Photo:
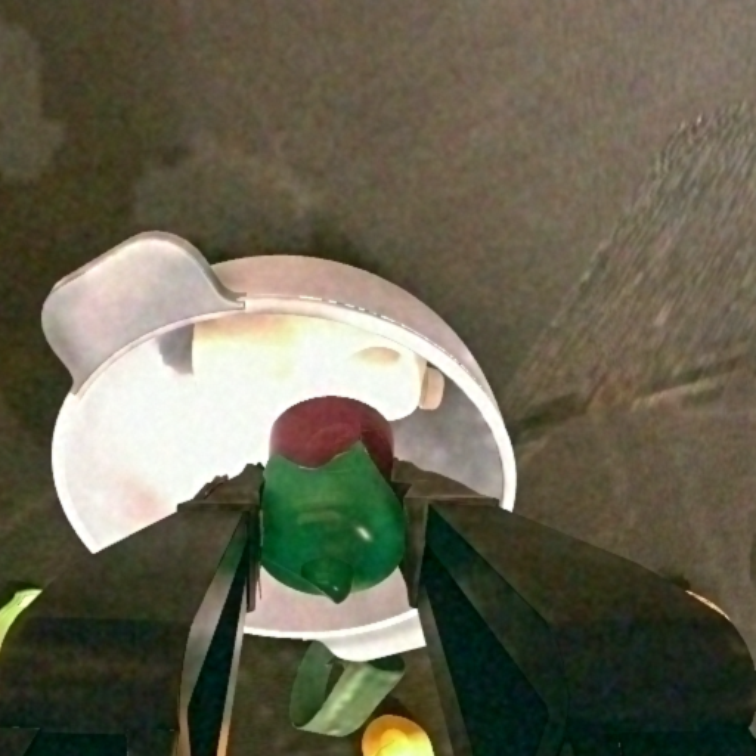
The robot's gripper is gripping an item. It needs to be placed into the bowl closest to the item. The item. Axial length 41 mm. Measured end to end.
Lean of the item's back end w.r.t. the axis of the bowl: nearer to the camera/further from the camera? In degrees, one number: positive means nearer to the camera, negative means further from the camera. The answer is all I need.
-5
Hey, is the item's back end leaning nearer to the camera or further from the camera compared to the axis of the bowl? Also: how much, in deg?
further, 5°
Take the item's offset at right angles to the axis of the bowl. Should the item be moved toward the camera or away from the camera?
away from the camera
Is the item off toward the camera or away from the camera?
toward the camera
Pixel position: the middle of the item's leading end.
[331, 439]
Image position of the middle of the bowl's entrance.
[280, 505]
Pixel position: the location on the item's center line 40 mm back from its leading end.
[328, 595]
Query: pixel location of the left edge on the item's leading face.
[269, 436]
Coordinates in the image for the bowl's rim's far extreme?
[275, 631]
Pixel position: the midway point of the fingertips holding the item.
[325, 472]
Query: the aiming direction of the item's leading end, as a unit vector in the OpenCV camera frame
[0.06, -0.74, 0.67]
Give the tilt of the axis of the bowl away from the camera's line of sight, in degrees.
45°
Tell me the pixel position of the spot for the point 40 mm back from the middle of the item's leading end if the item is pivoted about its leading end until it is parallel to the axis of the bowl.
[327, 584]
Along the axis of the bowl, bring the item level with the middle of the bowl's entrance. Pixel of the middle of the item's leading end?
[332, 405]
